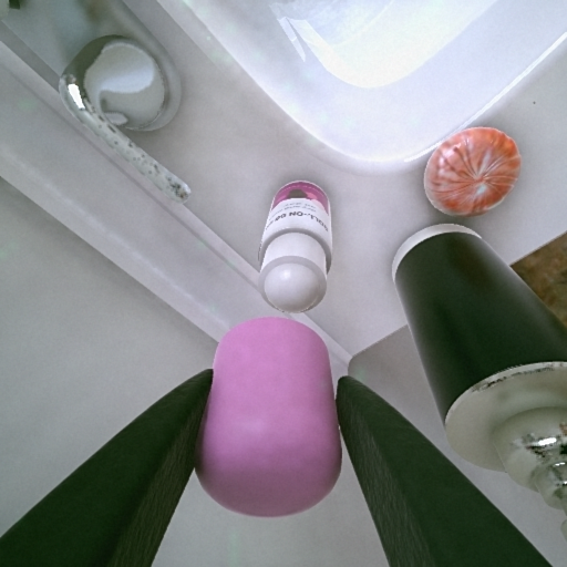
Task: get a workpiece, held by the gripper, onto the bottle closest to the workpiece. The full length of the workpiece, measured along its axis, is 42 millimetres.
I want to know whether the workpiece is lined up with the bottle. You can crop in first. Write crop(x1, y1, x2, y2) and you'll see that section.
crop(190, 240, 420, 470)
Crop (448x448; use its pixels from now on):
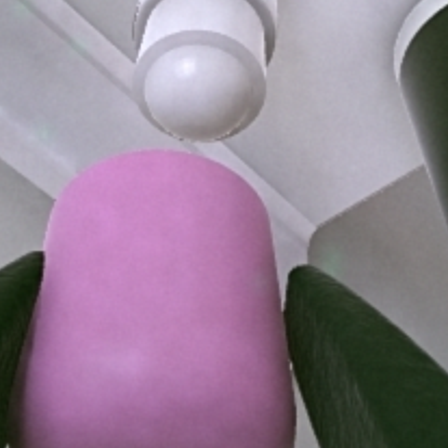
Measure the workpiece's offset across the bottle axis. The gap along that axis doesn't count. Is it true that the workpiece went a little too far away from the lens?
No
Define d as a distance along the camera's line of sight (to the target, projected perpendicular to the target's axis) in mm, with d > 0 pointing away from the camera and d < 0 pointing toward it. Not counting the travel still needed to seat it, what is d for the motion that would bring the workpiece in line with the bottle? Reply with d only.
1.1
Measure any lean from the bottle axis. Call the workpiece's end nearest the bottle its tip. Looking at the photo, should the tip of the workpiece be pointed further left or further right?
It should be pointed further right.
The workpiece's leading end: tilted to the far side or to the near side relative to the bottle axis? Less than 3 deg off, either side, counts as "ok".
ok
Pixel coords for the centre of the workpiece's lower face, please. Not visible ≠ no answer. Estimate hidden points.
(160, 236)
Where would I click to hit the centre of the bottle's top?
(195, 118)
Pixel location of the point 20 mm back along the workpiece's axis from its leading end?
(155, 338)
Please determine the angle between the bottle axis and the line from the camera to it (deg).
36
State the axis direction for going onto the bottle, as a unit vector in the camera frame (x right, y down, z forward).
[0.08, -0.54, 0.84]
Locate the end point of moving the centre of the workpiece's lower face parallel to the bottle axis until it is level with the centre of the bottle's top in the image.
(178, 111)
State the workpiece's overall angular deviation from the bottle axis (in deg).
5
